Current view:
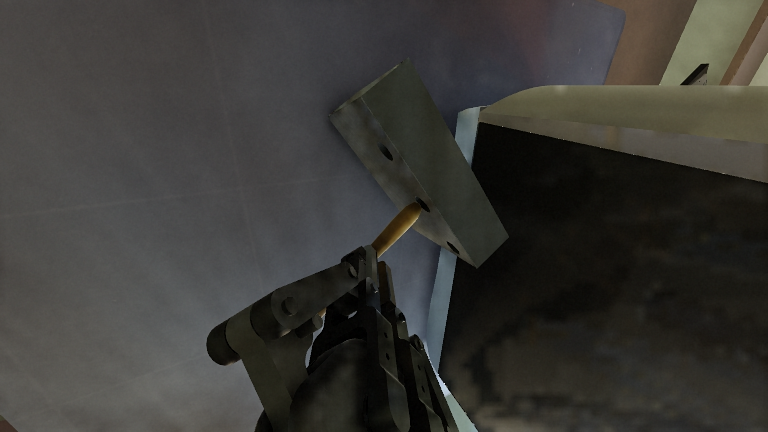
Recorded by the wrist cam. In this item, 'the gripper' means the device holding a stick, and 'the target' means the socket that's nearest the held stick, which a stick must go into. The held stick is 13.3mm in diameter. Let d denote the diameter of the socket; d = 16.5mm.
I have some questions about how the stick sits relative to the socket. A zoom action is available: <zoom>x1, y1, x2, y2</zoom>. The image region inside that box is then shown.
<zoom>370, 160, 470, 260</zoom>
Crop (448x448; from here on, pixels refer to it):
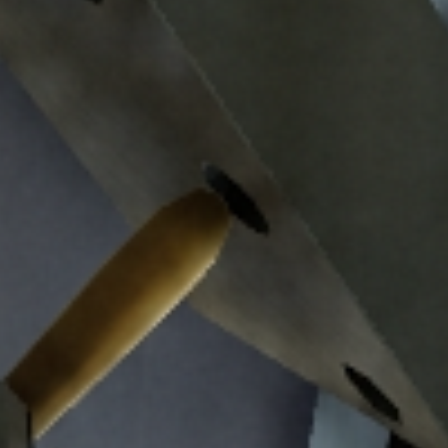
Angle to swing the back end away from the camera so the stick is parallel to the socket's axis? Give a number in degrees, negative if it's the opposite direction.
12
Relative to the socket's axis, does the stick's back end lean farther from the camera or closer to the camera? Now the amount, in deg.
Closer, 12 degrees
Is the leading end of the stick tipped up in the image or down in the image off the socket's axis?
Up
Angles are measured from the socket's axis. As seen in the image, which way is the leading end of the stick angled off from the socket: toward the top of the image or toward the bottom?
top
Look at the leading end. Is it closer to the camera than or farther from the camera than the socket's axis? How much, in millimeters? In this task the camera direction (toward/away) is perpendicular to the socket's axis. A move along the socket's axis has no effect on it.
Can't tell exactly from this view: probably between 4.0 mm closer and 9.0 mm farther. I'd look again from closer, or from another side.
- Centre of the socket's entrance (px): (235, 199)
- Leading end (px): (219, 199)
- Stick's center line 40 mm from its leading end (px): (62, 364)
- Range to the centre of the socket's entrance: 20.6 cm
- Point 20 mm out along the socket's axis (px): (149, 277)
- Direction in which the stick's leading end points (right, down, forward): [0.67, -0.67, 0.33]
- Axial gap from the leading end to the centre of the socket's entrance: 2.1 mm
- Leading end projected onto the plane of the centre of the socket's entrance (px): (228, 191)
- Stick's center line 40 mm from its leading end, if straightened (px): (45, 358)
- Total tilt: 13 degrees
